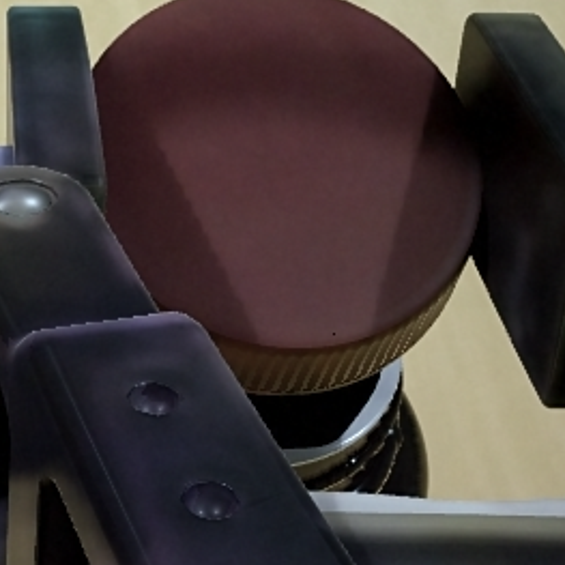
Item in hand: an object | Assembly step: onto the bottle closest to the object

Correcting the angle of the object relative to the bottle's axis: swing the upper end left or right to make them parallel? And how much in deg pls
Left, 6 degrees

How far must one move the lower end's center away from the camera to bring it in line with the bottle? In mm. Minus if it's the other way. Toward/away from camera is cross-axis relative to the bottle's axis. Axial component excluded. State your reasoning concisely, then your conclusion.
Lower end at (258, 199), bottle at (245, 333)
Gap along the axis ≈ 25.6 mm
Pushed straight on, it lands at (241, 352)
Its miss has a component of 20.0 px closer to the camera
Scale that way ≈ 7.02 px/mm
Offset = 20.0 / 7.02 = 2.8 mm
Final answer: 2.8

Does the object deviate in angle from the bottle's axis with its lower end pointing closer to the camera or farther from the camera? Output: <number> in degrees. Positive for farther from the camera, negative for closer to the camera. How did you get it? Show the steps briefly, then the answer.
If it were straight, the object would be seen about 43° from end-on
It's seen about 27° from end-on
Its upper end leans 43 - 27 = 16° closer to the camera, so its lower end points farther from the camera
Final answer: 16

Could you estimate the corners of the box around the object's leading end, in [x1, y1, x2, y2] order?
[56, 27, 462, 396]

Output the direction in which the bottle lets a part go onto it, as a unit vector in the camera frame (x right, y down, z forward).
[0.05, 0.75, 0.66]

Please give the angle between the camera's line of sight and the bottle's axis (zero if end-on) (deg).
38 degrees

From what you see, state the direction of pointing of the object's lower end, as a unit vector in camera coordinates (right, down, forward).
[0.00, 0.52, 0.85]

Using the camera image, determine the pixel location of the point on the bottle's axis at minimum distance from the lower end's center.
(263, 180)

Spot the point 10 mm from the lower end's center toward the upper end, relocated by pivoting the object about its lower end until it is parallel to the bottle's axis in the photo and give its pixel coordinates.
(266, 131)
